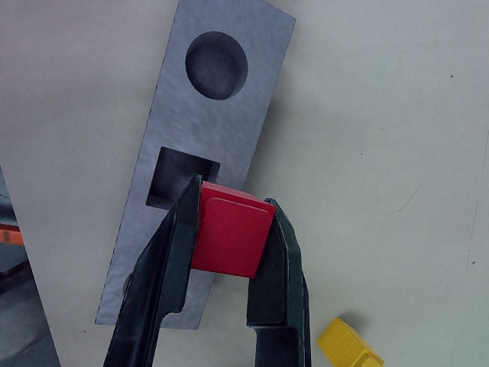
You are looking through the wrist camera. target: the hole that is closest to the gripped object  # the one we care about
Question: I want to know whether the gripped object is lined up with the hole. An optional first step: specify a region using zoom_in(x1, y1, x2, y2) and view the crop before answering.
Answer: zoom_in(100, 110, 280, 290)
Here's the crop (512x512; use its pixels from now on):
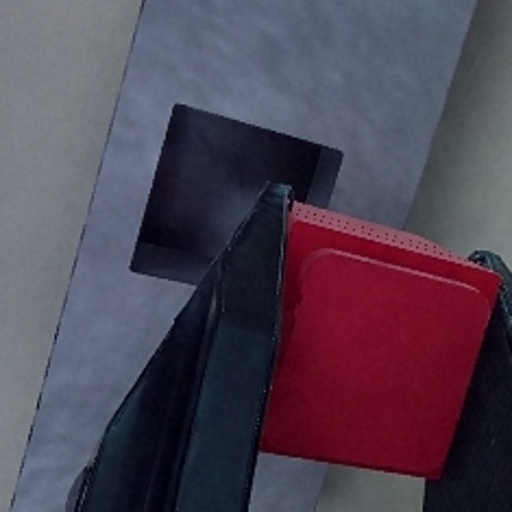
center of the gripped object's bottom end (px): (321, 295)
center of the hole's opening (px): (239, 210)
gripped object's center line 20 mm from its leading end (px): (344, 323)
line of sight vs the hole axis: 12.7 degrees
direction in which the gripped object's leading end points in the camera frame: [-0.30, -0.12, 0.95]
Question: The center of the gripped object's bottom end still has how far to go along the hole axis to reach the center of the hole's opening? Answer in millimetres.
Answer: Unclear from nearly end-on: about 6 to 22 mm. A look from the side would help.
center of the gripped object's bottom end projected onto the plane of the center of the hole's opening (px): (311, 276)
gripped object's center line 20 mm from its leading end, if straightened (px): (342, 334)
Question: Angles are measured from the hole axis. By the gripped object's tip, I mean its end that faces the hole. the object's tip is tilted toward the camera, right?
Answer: no
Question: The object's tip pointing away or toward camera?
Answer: away
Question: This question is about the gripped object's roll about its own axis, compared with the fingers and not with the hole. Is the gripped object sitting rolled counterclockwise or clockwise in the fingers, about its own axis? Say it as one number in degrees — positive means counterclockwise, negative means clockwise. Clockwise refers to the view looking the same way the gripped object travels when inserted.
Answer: 2.3
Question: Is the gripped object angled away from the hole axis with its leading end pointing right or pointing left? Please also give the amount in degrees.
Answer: 2.9 degrees left
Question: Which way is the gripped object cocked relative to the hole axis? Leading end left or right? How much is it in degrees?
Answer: 2.9 degrees left
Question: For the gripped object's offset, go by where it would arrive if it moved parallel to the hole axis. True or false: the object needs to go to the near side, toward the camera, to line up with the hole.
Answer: True
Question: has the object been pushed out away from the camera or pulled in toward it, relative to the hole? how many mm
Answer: pushed out away from the camera, 18.7 mm
